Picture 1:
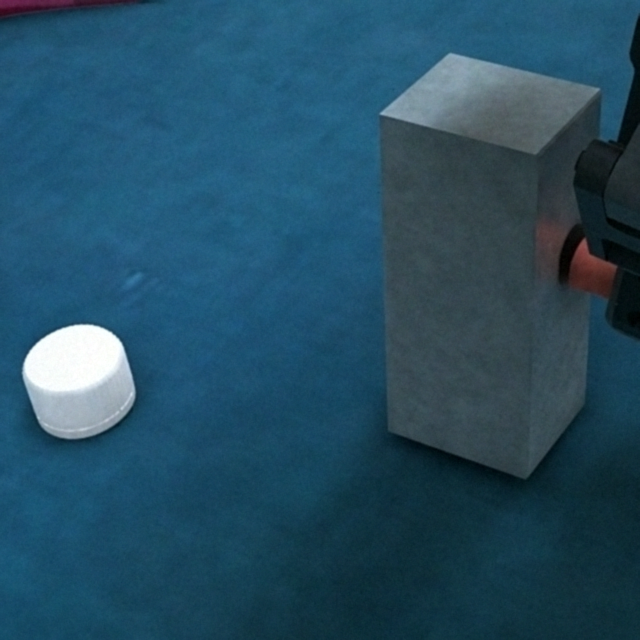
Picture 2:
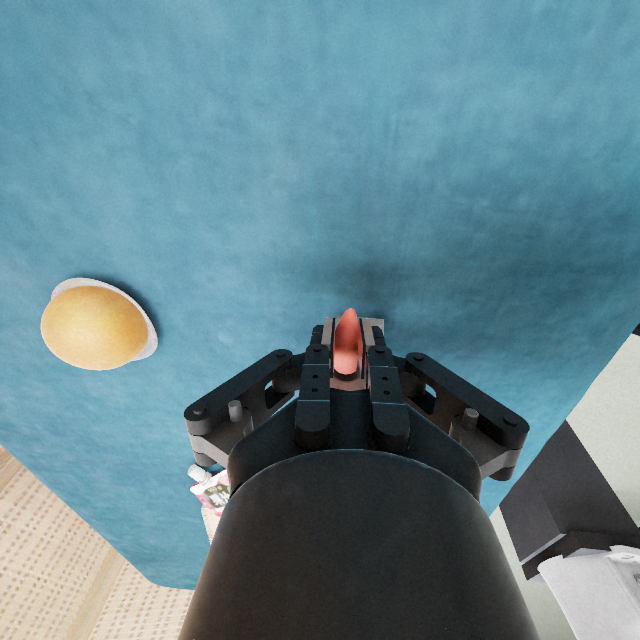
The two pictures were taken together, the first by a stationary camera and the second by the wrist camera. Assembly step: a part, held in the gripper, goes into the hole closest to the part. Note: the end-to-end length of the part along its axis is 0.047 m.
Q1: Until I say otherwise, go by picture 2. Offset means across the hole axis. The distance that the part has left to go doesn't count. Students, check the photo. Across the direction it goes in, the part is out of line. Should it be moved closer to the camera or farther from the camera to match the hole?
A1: Closer

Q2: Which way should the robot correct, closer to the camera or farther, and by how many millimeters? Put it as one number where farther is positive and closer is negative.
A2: -2 mm

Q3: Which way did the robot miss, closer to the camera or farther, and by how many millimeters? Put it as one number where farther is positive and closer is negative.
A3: +2 mm

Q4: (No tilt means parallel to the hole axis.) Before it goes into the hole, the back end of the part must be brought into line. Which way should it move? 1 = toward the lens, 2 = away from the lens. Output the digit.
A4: 1
